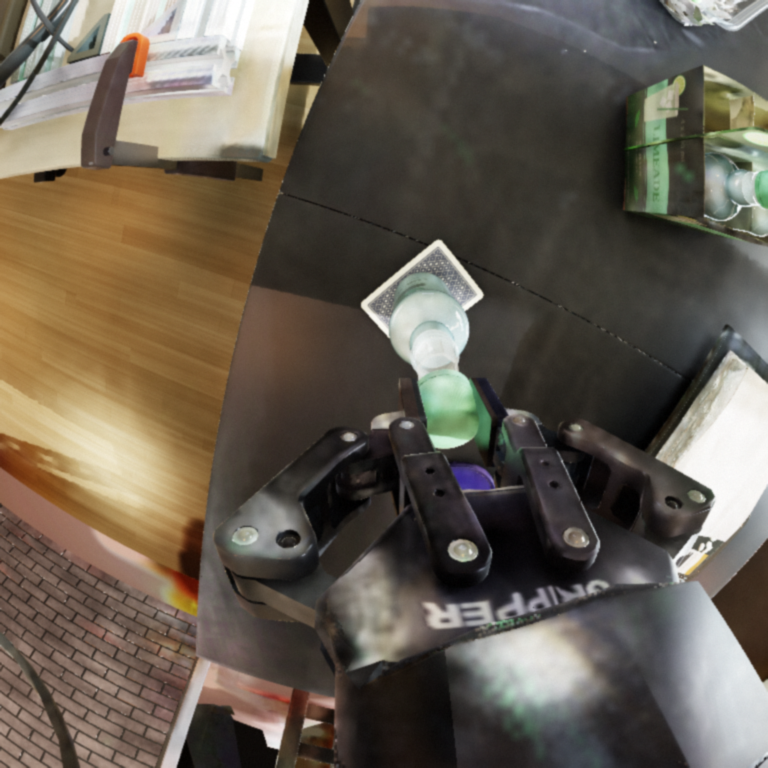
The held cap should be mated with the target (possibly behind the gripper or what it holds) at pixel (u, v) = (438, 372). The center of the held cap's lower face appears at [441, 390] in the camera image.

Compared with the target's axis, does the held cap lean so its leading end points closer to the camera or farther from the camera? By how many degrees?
19° closer
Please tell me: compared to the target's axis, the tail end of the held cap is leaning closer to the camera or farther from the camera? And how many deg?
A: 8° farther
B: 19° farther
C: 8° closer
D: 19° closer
B
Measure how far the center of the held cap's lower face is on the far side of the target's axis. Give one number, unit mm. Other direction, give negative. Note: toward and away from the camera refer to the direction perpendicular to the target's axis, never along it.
+2
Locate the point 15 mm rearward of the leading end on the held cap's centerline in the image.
[446, 416]
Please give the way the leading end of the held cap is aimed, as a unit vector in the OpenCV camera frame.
[-0.03, -0.68, 0.73]
